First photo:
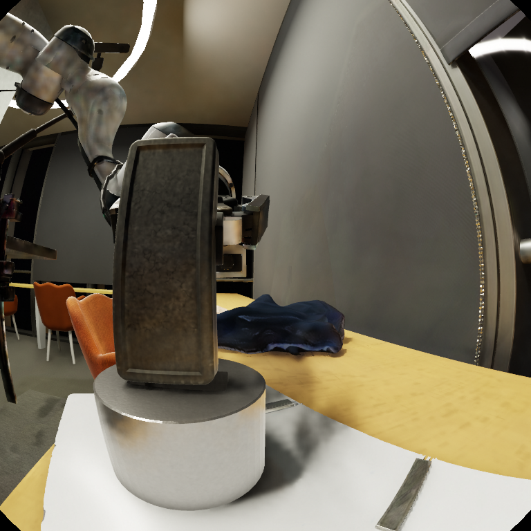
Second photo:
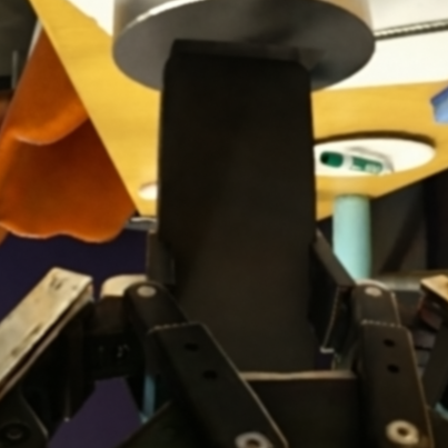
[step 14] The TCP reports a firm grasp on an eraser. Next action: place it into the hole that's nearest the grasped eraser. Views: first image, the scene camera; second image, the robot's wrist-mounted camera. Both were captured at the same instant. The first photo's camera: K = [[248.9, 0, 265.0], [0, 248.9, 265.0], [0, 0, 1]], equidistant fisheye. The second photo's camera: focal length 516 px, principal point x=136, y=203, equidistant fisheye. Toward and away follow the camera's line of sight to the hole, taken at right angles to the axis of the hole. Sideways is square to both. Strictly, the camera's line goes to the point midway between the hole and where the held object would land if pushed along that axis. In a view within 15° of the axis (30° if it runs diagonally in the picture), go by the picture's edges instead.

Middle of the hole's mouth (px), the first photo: x=178, y=378
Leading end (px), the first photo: x=170, y=377
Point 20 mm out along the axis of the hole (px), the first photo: x=177, y=343
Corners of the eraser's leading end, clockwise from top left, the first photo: x=121, y=382, x=137, y=368, x=214, y=371, x=211, y=387
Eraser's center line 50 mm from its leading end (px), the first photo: x=165, y=283
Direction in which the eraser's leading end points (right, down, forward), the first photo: [0.02, 0.99, -0.11]
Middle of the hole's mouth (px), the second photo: x=244, y=60
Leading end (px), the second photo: x=232, y=69
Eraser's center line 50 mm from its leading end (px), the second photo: x=233, y=204
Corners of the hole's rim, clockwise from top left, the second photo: x=172, y=38, x=329, y=49, x=302, y=79, x=165, y=71
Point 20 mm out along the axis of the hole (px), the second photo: x=247, y=112
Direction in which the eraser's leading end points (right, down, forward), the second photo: [0.04, -0.98, 0.17]
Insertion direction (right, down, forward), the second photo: [0.01, -0.99, 0.14]
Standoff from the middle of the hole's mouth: 2.1 mm
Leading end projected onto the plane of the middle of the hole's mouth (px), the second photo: x=231, y=64
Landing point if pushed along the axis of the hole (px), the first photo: x=170, y=381
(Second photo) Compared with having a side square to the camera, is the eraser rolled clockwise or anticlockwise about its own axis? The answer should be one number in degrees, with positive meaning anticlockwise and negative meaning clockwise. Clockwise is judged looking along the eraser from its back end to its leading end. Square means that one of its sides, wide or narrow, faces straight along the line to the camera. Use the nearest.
-11
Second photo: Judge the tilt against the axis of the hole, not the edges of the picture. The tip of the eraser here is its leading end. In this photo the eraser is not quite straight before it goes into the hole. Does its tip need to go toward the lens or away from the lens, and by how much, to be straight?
Toward the lens, 2°
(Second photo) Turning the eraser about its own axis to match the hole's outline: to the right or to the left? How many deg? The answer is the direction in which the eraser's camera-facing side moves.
Right, 1°
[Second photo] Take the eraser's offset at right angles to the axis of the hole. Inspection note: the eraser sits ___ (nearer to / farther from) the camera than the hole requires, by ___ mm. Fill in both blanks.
Farther from, 3.9 mm
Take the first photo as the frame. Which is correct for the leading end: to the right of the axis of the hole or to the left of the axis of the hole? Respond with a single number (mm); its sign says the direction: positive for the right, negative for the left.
-4.8
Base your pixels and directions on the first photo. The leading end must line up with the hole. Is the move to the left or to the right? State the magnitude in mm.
Right, 4.8 mm
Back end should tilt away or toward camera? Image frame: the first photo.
toward
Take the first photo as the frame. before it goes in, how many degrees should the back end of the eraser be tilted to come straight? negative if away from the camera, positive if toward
+2°
